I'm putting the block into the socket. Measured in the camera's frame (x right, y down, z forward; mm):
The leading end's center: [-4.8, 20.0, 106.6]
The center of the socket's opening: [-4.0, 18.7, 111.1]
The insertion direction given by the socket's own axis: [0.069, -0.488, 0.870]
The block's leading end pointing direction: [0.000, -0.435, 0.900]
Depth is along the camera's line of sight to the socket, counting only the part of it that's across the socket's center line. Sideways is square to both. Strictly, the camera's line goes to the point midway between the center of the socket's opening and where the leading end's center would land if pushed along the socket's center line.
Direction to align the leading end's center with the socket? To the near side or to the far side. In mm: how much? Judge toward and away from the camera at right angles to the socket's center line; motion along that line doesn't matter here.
Far side, 1.0 mm
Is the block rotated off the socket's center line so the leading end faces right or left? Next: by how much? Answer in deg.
Left, 3.4°
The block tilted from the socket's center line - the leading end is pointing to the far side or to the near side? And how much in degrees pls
Far side, 4.0°
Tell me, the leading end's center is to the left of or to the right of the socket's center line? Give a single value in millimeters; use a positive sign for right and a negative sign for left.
-0.6
